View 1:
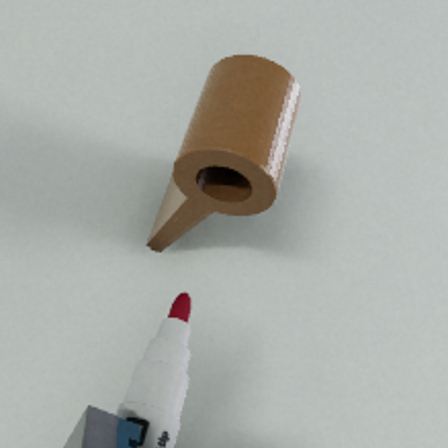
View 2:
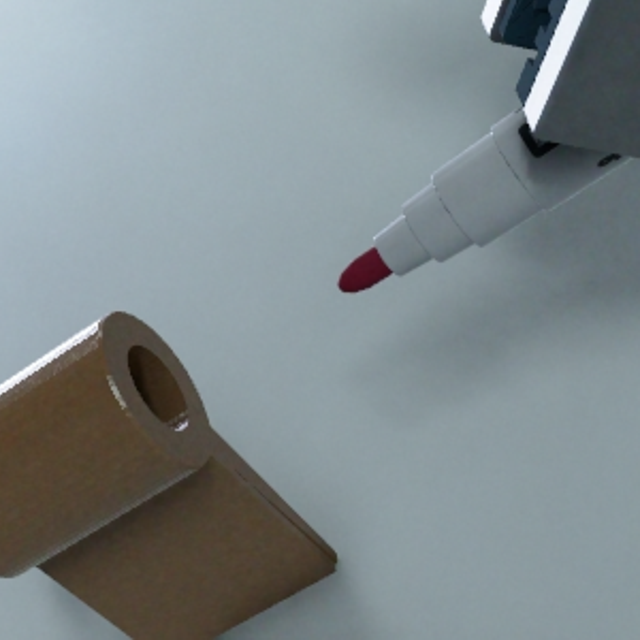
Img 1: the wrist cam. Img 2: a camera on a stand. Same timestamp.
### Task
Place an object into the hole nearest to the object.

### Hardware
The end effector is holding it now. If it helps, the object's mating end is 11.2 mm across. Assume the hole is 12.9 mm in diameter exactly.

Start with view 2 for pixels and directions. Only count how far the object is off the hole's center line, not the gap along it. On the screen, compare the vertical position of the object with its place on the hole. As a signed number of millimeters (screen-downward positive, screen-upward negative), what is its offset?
+1.6 mm
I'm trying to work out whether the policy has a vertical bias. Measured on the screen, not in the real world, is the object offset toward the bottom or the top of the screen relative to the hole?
Bottom
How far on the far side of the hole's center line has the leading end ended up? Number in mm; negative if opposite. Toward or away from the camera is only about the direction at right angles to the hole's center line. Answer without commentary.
0.8
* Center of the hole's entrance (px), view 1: (223, 184)
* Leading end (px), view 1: (185, 293)
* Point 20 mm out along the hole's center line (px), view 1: (200, 258)
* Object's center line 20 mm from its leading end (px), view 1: (159, 381)
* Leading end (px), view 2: (340, 288)
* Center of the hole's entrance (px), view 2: (158, 387)
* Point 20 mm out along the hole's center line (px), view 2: (280, 310)
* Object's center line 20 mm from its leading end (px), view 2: (472, 200)
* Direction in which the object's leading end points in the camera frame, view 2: [-0.76, 0.54, 0.35]
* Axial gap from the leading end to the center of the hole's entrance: 28.0 mm
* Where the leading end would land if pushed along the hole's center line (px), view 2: (166, 396)
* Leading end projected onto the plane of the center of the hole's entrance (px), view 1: (219, 187)
